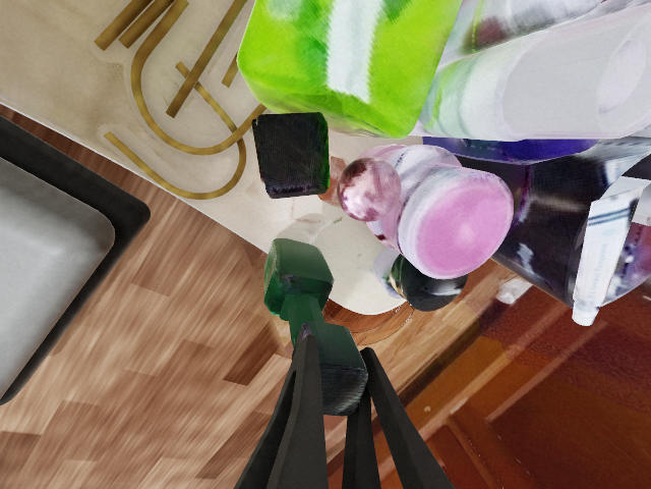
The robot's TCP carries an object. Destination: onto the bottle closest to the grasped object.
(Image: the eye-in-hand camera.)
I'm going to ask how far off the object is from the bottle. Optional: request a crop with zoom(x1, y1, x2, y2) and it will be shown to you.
zoom(270, 290, 410, 430)
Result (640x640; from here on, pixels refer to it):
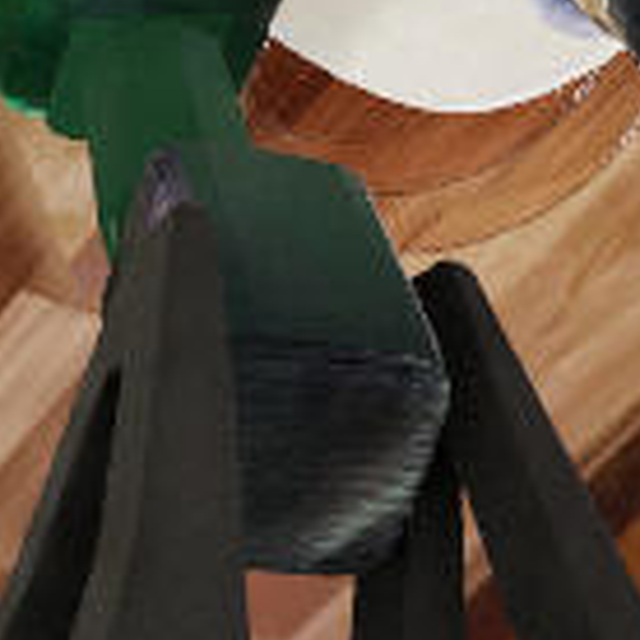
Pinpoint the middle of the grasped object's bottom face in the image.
(236, 253)
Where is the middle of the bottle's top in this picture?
(186, 224)
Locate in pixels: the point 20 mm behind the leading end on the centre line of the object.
(269, 369)
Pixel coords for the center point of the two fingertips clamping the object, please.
(303, 248)
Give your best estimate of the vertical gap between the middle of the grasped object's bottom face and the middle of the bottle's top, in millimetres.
9.4
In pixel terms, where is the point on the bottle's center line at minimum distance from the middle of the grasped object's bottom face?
(199, 282)
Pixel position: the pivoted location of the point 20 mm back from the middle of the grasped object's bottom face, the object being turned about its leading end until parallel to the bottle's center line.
(275, 400)
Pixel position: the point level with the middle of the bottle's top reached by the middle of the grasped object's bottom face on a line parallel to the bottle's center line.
(221, 197)
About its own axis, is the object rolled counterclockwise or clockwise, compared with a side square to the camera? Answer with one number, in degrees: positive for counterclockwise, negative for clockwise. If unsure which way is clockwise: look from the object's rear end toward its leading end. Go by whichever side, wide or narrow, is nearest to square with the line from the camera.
-31.5
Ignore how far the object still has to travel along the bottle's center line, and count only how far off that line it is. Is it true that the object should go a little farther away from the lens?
Yes
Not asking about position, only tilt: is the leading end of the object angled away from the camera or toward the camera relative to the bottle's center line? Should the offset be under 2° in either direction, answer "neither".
away
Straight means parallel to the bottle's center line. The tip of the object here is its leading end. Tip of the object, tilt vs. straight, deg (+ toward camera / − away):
-13.1°
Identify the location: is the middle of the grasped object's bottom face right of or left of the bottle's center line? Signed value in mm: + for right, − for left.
+5.4
